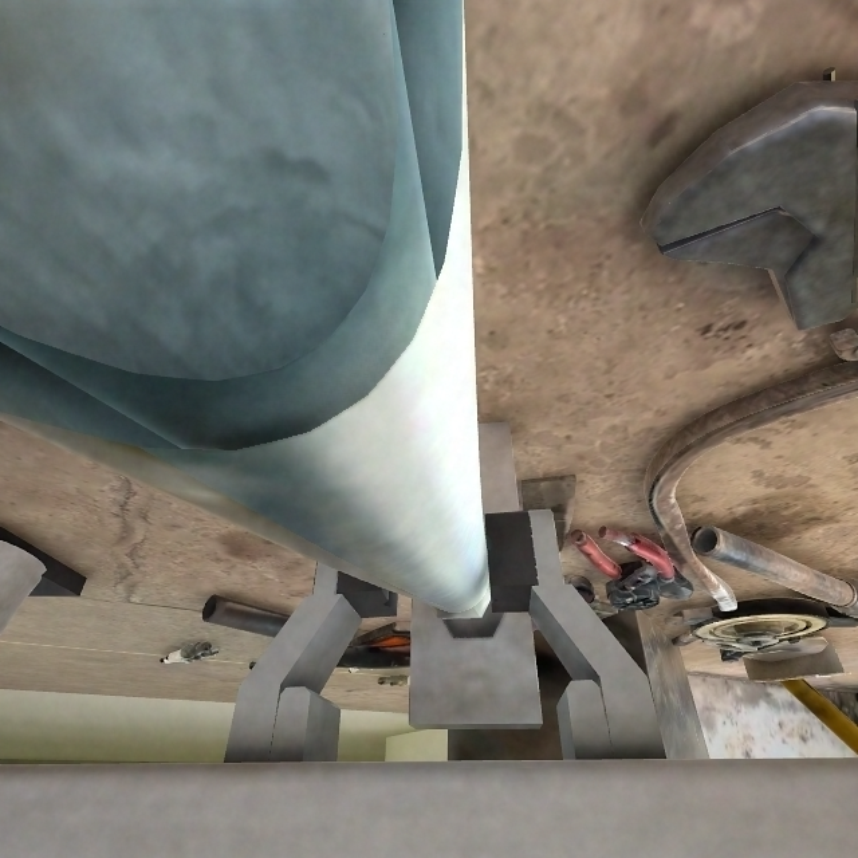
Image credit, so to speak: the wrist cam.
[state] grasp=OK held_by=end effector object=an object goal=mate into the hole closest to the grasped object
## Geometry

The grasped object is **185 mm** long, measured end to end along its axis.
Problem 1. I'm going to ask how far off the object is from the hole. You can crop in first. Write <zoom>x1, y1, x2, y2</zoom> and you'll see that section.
<zoom>270, 380, 600, 710</zoom>
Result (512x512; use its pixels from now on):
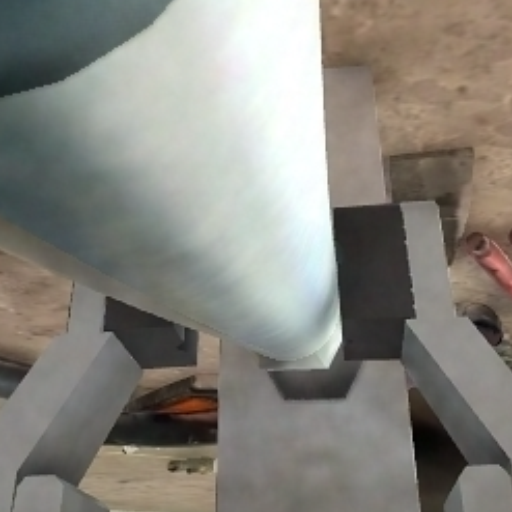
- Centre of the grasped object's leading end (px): (296, 316)
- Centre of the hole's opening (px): (311, 345)
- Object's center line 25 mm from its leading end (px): (289, 305)
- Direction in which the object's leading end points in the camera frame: [0.12, 0.37, 0.92]
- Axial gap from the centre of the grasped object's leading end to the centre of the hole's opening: 0.0249 m
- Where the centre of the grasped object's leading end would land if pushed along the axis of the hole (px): (303, 347)
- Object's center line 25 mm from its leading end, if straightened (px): (288, 277)
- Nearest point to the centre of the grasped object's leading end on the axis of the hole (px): (306, 313)

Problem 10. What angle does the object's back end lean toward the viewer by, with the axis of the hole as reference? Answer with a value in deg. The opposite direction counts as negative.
13

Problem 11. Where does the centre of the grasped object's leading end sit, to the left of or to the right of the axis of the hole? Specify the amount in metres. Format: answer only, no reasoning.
0.0022 m left

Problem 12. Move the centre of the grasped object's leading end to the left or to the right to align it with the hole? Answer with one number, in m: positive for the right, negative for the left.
0.0022
